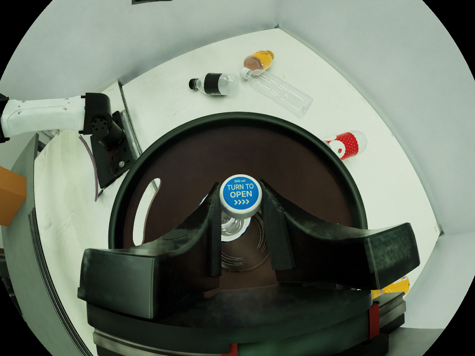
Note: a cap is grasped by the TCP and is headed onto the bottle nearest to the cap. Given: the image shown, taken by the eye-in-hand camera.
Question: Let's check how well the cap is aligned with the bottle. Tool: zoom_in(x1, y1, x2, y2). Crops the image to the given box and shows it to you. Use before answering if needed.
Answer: zoom_in(200, 150, 300, 250)
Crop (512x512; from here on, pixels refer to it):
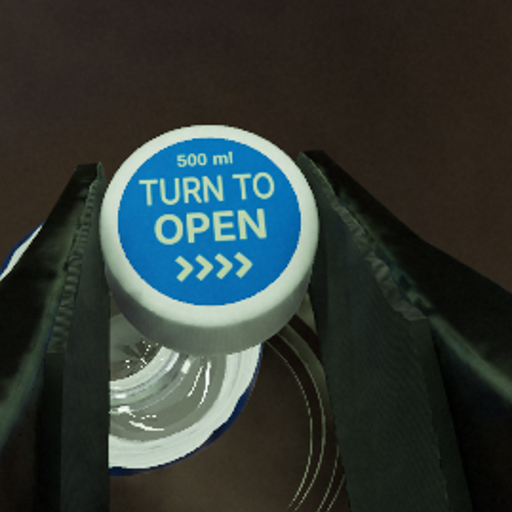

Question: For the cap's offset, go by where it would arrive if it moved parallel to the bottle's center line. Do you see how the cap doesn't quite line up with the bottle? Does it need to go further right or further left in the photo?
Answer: It needs to go further left.

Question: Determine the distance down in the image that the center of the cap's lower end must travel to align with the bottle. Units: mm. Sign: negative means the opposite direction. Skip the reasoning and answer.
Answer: +7.6

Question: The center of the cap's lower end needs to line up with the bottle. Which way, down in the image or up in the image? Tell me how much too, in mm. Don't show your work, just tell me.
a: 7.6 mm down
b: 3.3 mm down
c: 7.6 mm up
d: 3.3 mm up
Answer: a

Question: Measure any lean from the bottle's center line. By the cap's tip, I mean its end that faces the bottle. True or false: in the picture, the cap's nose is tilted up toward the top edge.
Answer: False

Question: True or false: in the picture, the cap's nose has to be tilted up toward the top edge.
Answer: True

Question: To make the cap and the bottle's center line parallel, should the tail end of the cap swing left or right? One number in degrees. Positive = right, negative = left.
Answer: +1

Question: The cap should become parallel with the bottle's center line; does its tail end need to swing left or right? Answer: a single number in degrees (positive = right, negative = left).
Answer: +1

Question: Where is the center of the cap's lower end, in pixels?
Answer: (208, 256)

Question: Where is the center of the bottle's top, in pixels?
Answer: (103, 316)

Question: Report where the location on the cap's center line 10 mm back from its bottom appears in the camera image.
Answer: (208, 232)

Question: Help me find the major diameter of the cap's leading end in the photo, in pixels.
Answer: 207 px

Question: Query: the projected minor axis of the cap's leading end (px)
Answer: 192 px

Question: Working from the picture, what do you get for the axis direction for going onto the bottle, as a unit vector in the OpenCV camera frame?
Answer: [-0.01, 0.29, 0.96]

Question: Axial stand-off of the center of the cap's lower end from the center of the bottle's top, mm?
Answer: Can't tell exactly when looking along the axis: about 3 to 19 mm. A look from the side would settle it.

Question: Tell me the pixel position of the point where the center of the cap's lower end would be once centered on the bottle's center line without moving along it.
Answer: (94, 306)

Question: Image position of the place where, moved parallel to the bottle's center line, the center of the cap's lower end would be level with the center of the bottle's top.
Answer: (205, 271)
